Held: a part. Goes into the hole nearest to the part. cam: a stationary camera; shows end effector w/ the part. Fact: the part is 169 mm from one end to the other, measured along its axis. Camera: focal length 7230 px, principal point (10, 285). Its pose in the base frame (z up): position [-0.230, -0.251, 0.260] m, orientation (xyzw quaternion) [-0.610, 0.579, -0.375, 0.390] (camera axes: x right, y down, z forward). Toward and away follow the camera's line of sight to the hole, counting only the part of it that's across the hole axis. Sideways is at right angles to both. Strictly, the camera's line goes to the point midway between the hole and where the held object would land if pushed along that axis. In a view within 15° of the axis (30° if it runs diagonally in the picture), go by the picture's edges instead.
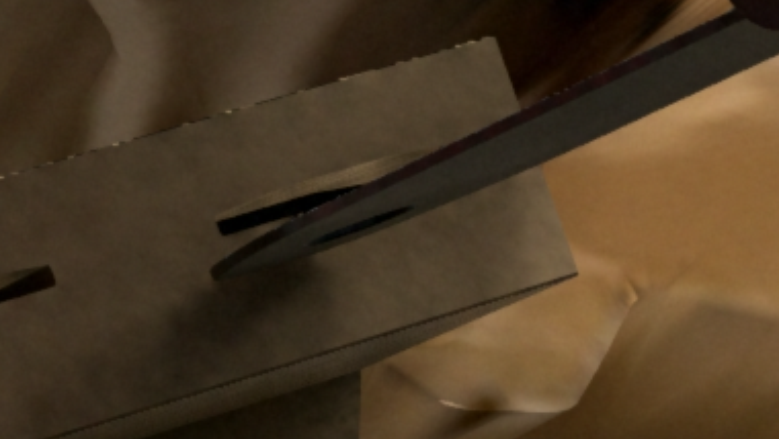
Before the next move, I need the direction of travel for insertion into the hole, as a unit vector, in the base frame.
[0.64, 0.52, -0.57]
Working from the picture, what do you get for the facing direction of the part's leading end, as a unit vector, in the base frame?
[0.60, 0.55, -0.57]
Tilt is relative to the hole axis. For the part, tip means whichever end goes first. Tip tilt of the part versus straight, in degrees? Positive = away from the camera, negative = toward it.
-3°
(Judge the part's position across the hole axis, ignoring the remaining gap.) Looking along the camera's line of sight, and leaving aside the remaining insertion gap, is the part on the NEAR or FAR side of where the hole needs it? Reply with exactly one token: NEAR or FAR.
NEAR
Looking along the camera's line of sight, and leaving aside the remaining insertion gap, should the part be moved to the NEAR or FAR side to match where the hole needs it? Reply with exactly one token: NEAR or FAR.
FAR
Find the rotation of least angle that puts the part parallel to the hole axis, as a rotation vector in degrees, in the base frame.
[-1, -1, -2]
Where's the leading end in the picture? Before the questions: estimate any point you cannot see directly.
(270, 261)
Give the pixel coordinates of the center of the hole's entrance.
(340, 185)
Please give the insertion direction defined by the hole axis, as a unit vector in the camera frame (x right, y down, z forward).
[-0.49, 0.24, 0.84]
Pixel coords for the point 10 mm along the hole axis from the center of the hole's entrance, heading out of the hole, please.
(415, 150)
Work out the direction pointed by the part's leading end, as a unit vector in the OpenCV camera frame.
[-0.53, 0.26, 0.81]
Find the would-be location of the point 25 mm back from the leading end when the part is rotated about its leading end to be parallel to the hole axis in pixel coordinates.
(460, 172)
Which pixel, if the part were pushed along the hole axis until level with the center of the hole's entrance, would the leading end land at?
(264, 263)
